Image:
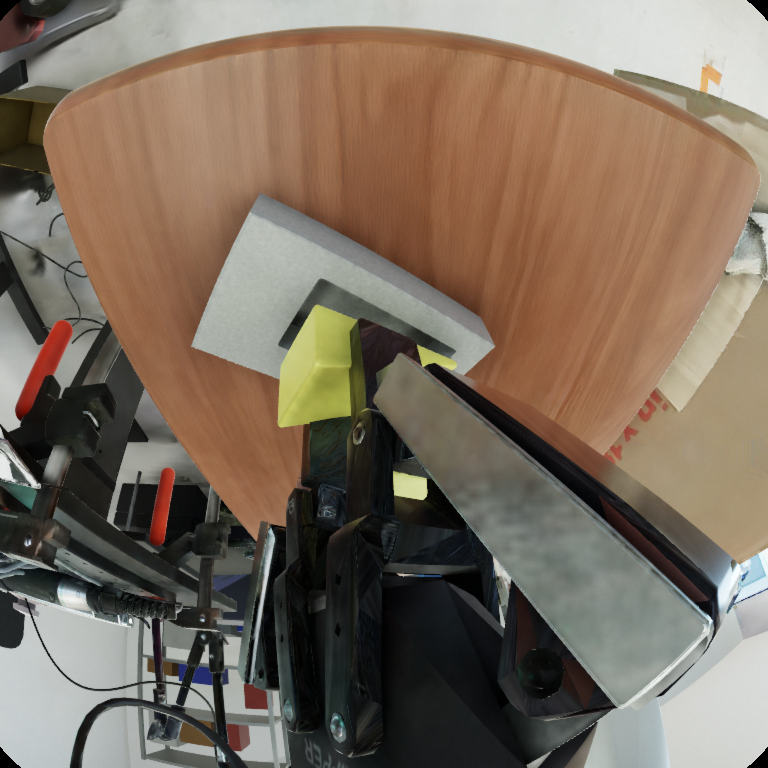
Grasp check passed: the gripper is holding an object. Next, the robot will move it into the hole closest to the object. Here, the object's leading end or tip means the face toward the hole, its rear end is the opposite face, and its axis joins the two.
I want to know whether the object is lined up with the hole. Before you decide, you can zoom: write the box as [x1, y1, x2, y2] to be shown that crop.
[170, 150, 540, 520]
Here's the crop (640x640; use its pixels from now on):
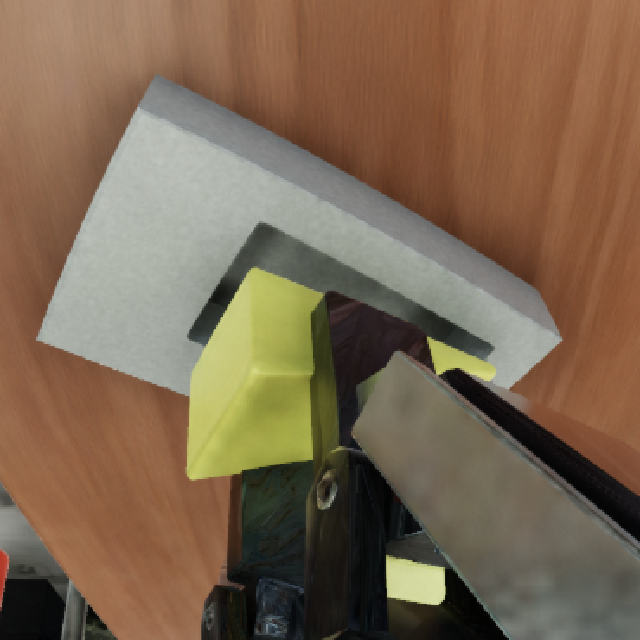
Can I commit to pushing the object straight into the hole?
No. Turn the object 3 degrees clockwise, as seen from its rear end. Then slide it straight in.
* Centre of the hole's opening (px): x=348, y=339
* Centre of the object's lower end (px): x=350, y=365
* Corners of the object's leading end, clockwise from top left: x=251, y=263, x=498, y=361, x=421, y=439, x=189, y=371
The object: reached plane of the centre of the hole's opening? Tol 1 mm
No
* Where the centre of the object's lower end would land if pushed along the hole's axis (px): x=345, y=337
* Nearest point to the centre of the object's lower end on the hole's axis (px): x=352, y=367
